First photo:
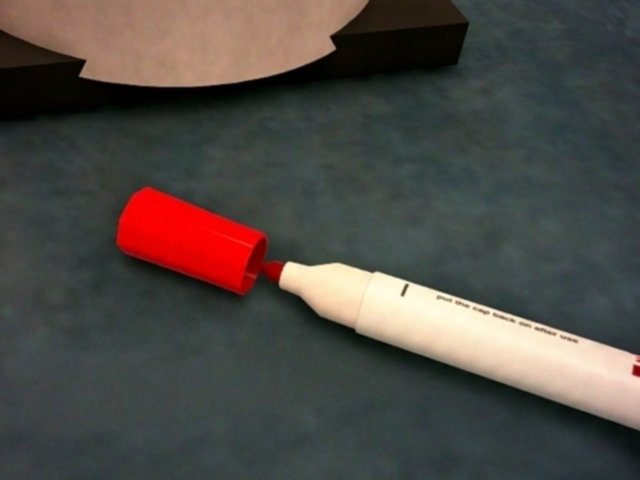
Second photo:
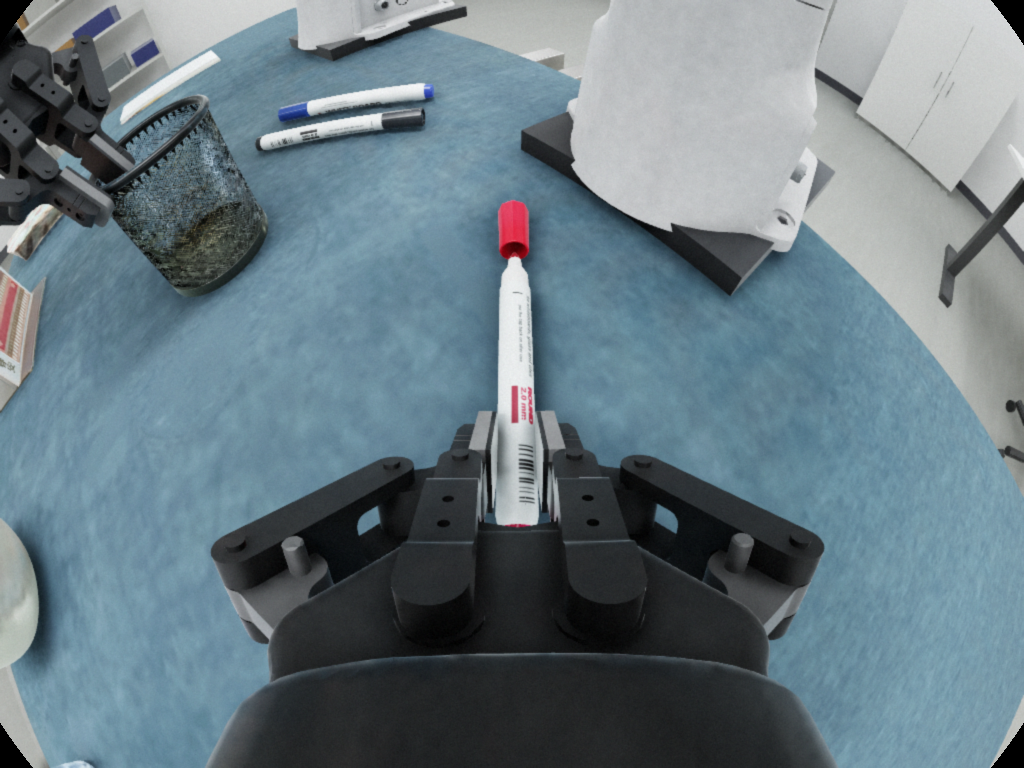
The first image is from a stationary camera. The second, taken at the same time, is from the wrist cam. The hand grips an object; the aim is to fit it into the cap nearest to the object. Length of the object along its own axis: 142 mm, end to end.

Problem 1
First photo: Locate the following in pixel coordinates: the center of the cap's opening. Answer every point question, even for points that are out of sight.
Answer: (254, 264)
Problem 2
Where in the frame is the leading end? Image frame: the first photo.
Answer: (261, 266)
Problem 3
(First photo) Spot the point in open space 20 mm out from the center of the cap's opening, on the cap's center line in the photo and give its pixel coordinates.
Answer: (333, 294)
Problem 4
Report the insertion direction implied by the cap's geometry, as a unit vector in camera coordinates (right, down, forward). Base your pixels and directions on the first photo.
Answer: [-0.93, -0.34, 0.17]
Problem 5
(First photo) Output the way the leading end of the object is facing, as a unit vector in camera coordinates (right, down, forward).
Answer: [-0.93, -0.29, 0.23]
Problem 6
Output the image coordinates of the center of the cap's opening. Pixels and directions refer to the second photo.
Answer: (514, 250)
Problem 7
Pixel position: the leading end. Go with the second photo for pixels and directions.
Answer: (514, 253)
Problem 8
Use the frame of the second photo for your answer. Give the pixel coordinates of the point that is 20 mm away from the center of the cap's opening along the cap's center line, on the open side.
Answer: (515, 280)
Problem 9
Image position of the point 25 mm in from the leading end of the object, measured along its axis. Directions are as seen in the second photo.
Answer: (514, 288)
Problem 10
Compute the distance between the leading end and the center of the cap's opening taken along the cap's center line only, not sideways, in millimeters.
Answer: 2
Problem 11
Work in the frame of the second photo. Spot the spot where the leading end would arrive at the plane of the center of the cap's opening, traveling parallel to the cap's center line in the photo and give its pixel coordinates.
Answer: (514, 250)
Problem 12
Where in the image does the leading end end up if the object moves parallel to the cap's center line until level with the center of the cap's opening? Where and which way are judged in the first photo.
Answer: (254, 264)
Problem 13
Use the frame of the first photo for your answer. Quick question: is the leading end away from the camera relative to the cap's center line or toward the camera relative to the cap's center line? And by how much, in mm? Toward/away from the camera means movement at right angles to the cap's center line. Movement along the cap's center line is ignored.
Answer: 0 mm
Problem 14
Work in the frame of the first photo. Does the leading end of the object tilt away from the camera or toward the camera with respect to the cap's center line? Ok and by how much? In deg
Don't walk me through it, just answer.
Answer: 3.8° away
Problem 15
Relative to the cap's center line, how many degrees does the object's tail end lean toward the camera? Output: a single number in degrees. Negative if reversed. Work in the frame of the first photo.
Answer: 3.8
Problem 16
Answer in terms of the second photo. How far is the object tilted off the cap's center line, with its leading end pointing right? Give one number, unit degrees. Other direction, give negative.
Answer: 0.6
